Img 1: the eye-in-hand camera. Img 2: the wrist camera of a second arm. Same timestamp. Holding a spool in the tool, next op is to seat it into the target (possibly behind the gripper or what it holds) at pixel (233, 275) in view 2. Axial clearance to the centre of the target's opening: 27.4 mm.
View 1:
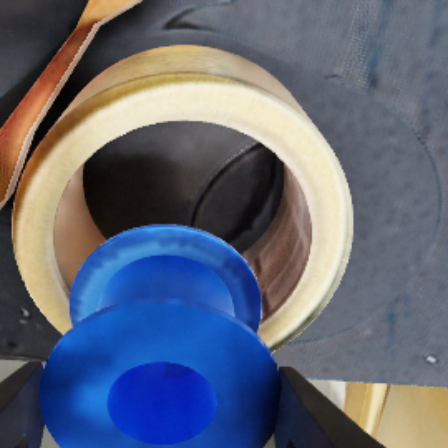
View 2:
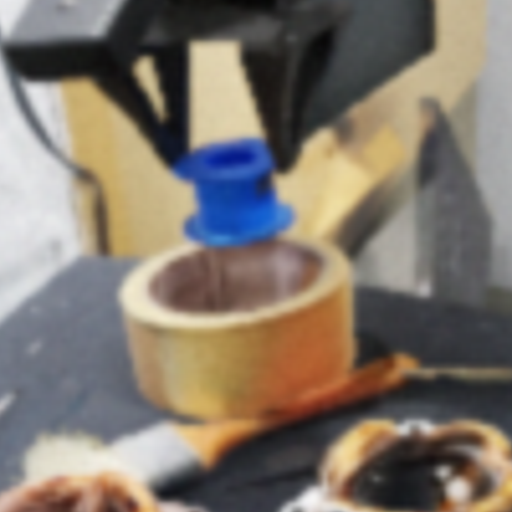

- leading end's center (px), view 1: (166, 309)
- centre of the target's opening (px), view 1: (183, 247)
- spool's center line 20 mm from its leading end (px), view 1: (164, 359)
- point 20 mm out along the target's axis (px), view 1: (183, 283)
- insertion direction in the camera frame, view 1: [0.00, -0.45, 0.89]
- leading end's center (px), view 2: (239, 223)
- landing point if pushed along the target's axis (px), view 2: (245, 273)
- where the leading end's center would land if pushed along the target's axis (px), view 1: (169, 257)
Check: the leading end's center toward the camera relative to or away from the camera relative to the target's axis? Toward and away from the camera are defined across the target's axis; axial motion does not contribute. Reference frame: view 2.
away
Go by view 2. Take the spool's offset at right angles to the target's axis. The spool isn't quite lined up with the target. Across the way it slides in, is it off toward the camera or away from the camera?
away
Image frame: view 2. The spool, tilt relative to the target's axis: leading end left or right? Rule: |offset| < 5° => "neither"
neither
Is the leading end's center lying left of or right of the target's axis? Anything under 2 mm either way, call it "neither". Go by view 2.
right
